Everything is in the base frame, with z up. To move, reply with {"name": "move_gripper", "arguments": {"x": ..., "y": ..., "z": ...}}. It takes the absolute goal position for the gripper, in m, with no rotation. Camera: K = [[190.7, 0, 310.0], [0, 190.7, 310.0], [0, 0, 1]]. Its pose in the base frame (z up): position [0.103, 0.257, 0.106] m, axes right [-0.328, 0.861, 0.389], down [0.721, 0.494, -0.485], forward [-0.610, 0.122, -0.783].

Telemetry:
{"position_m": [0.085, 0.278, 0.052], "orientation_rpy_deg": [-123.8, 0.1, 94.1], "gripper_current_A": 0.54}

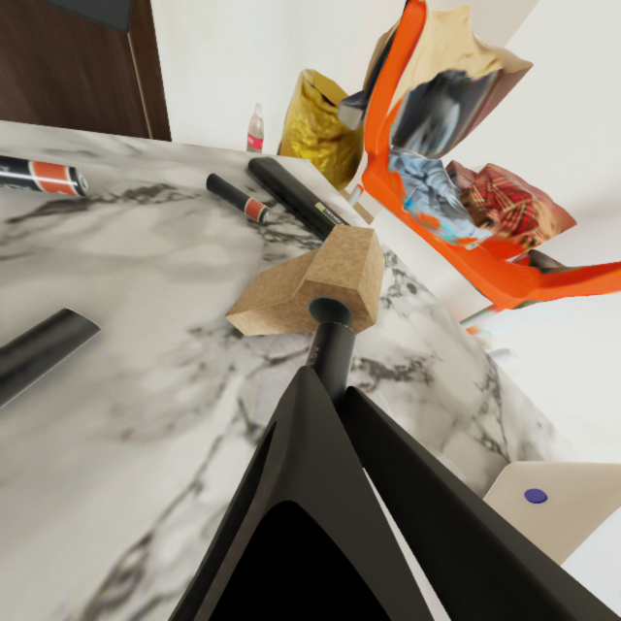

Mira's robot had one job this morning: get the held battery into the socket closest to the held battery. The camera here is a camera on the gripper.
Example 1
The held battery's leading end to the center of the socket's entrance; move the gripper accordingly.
{"name": "move_gripper", "arguments": {"x": 0.079, "y": 0.273, "z": 0.052}}
